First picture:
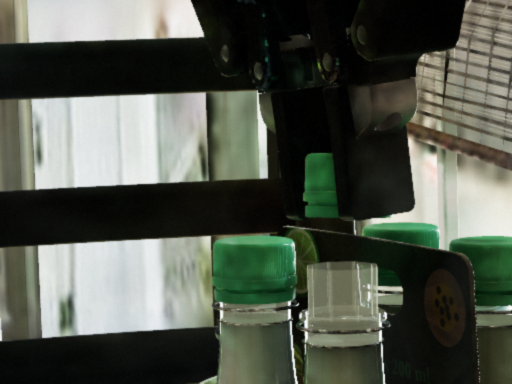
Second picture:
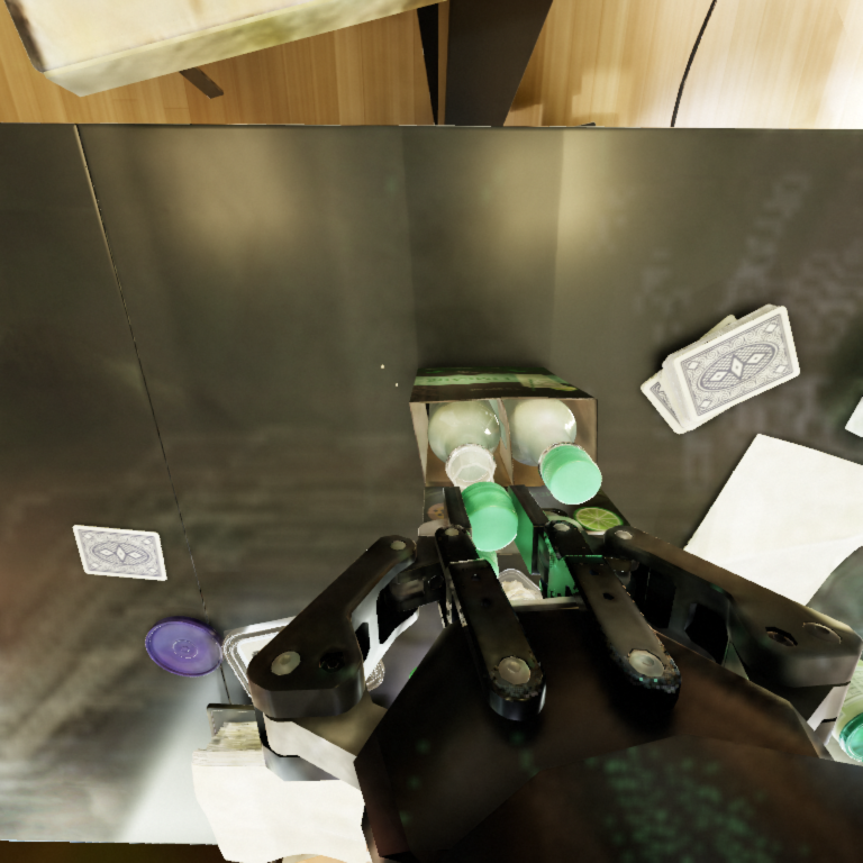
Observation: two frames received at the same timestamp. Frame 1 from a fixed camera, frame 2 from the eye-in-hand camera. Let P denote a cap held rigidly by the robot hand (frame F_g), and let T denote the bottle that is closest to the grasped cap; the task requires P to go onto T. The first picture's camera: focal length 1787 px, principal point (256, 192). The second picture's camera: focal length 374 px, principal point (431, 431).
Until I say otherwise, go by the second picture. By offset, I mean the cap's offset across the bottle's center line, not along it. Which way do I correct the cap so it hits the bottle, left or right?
left

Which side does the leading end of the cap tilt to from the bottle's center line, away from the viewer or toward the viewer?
toward

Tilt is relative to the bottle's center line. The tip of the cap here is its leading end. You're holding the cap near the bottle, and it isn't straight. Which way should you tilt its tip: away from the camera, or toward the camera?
away

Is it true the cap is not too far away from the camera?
No

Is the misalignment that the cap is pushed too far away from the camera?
Yes

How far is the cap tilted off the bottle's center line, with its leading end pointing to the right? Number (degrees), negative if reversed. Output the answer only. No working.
-3

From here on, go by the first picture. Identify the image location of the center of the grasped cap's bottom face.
(348, 217)

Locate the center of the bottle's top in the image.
(342, 265)

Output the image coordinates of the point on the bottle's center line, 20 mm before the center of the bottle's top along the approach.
(340, 195)

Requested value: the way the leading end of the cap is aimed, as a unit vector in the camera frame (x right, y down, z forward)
[-0.01, 1.00, 0.00]

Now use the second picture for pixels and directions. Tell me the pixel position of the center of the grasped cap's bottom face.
(482, 504)

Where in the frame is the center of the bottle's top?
(473, 481)

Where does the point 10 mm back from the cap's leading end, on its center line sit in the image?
(486, 517)

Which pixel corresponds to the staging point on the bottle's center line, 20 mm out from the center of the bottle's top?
(477, 503)

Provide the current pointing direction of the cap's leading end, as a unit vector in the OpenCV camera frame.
[-0.05, -0.41, 0.91]

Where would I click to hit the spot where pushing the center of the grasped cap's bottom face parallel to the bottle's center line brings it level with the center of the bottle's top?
(479, 489)

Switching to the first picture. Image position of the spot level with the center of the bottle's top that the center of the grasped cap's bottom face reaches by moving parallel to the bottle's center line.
(349, 263)

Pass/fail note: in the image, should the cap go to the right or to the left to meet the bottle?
To the left

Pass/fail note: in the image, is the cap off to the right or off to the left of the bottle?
Off to the right
